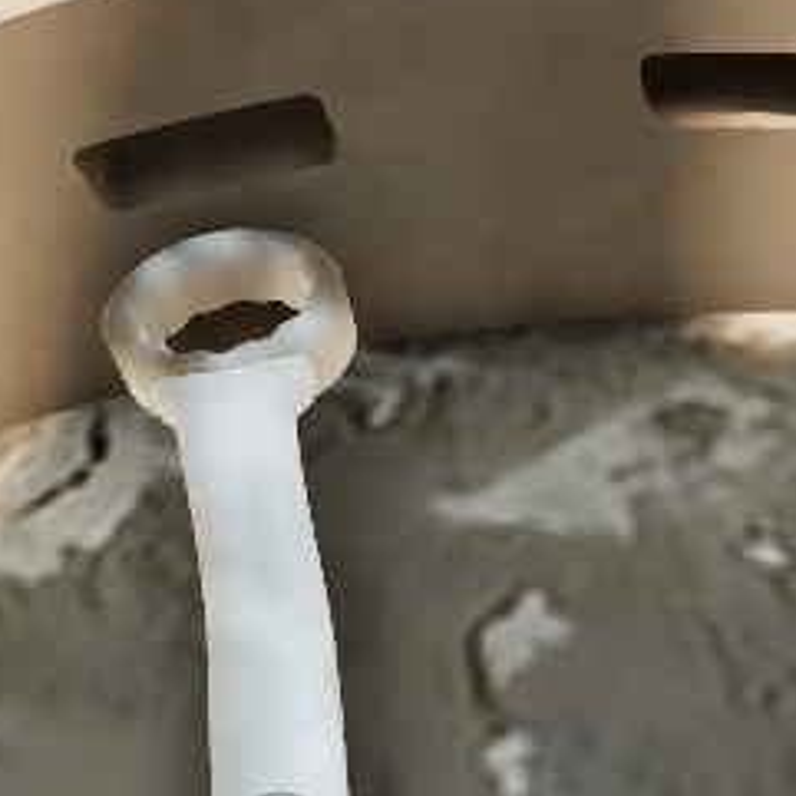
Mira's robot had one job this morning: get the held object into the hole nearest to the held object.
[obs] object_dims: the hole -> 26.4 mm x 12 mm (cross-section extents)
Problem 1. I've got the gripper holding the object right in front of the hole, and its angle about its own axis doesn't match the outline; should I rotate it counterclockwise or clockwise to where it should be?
Rotate it 5° counterclockwise.
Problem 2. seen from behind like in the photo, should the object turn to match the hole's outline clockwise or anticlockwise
anticlockwise
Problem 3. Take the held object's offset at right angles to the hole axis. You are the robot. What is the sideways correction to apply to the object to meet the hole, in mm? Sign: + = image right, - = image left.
-1.3 mm
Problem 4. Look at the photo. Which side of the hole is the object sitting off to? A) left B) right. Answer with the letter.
B
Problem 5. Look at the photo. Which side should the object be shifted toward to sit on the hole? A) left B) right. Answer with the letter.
A
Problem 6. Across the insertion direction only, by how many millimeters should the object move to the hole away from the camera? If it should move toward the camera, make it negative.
-14.0 mm
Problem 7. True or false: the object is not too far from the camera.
False
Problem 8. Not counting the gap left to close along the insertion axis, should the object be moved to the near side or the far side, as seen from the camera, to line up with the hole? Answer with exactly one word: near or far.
near
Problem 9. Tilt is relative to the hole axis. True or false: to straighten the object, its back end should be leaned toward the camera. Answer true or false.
false
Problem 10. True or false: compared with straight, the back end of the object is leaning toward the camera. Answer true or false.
true
